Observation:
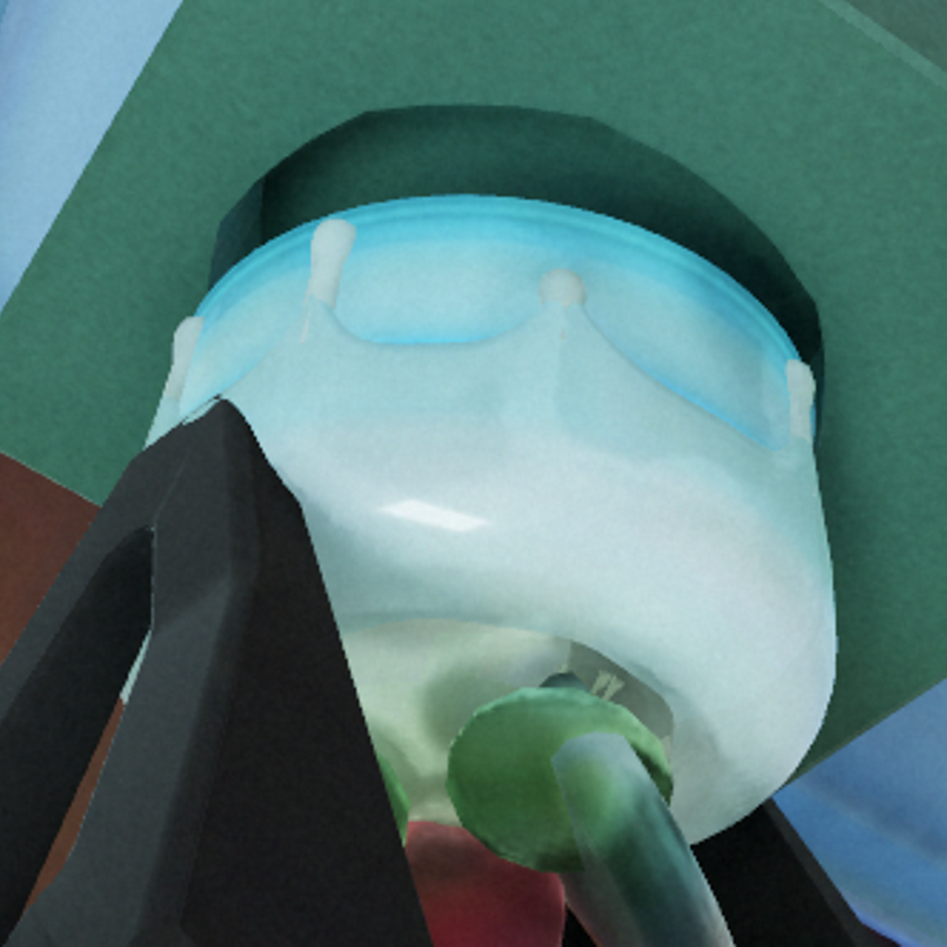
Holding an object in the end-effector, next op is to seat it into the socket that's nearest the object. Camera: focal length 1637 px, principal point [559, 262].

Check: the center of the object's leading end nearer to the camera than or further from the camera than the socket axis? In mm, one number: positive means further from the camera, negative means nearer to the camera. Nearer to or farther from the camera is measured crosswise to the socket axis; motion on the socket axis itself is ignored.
0
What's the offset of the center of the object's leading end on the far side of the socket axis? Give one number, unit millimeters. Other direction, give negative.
0
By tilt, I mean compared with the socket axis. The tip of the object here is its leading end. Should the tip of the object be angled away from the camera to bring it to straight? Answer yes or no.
yes
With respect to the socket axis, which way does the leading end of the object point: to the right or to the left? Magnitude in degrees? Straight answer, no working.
8° left
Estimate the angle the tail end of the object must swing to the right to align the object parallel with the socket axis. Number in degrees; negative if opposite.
-8
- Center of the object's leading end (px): [495, 424]
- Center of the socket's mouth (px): [508, 371]
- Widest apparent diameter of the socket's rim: 639 px
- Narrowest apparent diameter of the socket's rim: 471 px
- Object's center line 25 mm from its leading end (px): [471, 632]
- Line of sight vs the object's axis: 52°
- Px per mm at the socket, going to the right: 9.2
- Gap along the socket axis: 9 mm
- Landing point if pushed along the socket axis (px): [511, 369]
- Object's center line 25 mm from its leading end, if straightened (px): [441, 607]
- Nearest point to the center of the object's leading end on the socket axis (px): [492, 426]
